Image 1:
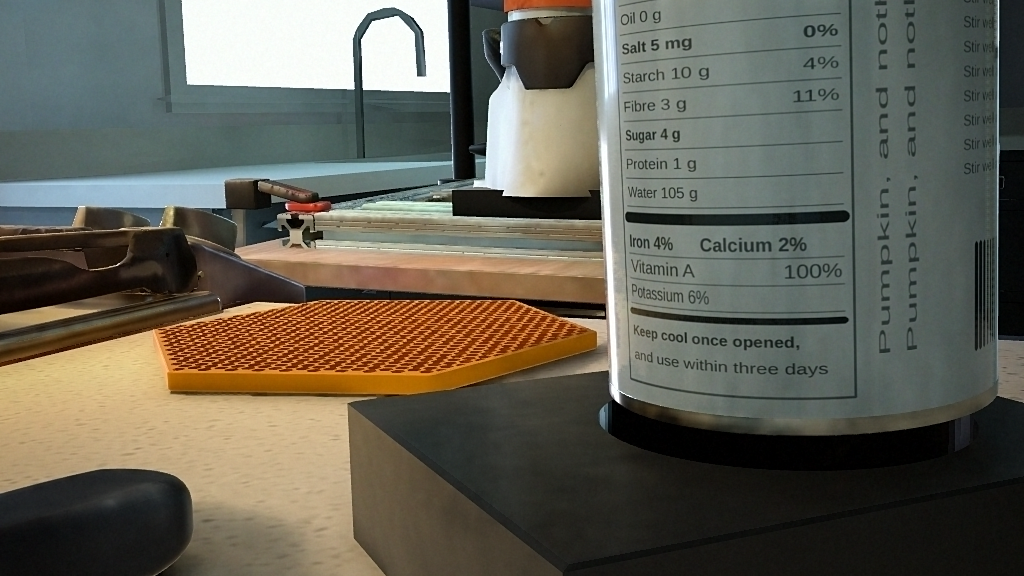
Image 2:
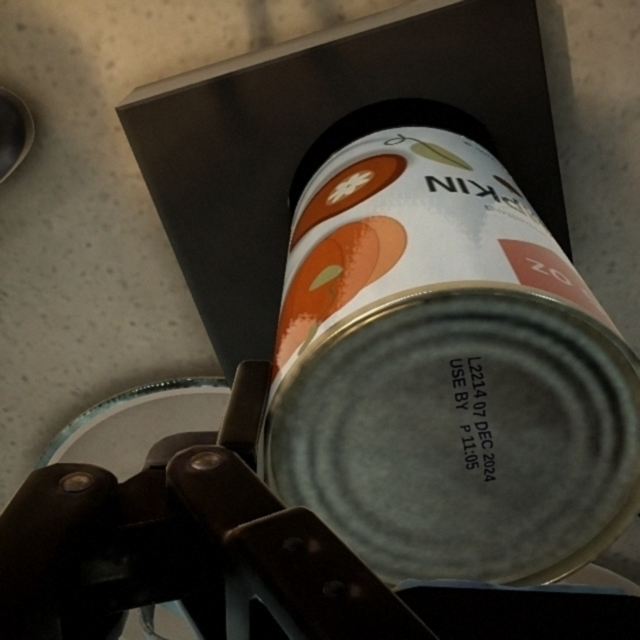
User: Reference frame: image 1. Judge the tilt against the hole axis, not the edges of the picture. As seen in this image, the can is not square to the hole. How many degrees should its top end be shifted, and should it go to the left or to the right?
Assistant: 2 degrees, to the right
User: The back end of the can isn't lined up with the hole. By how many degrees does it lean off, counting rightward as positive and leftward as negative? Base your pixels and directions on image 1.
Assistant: -2°
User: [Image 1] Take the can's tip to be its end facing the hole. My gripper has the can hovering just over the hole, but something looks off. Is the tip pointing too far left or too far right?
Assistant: Too far right.
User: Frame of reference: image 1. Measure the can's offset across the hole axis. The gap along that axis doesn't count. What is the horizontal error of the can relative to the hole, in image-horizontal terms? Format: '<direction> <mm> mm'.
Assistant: right 2.8 mm
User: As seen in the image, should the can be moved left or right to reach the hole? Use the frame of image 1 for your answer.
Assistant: Left
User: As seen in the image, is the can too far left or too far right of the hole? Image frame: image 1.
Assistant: Too far right
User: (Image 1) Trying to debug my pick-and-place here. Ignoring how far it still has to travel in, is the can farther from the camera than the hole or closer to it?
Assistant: Closer
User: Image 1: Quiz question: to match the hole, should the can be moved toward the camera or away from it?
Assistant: Away from it
